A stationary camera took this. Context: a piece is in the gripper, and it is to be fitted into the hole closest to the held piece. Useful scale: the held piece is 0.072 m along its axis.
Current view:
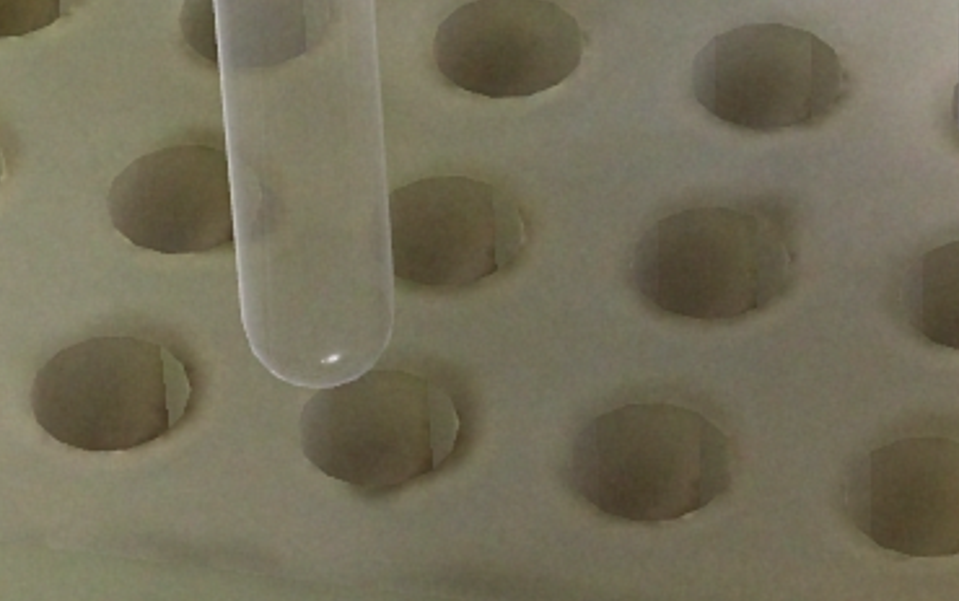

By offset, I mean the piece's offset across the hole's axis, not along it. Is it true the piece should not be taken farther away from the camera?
No
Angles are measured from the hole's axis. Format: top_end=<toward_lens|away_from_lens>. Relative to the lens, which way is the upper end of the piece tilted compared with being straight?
top_end=away_from_lens
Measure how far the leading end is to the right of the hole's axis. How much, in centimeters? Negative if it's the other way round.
-0.38
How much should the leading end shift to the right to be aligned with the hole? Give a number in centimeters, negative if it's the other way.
0.38
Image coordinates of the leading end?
(322, 367)
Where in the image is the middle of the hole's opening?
(378, 427)
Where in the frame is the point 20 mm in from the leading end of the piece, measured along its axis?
(307, 169)
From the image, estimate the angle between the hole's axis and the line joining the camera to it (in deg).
44
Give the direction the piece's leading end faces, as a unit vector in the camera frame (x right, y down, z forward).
[0.05, 0.74, 0.67]
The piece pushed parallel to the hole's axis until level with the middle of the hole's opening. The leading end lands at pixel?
(330, 461)
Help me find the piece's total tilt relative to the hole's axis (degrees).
2
